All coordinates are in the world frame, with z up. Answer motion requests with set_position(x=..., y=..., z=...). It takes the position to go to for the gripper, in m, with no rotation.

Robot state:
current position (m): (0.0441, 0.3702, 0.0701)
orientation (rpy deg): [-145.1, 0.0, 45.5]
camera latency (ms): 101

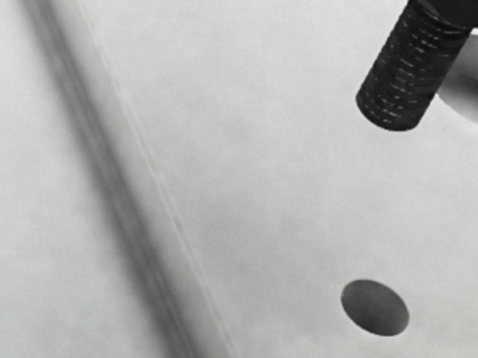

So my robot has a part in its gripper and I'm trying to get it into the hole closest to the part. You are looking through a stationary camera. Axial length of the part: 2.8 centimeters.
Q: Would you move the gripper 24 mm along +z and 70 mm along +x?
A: set_position(x=0.1141, y=0.3702, z=0.0941)
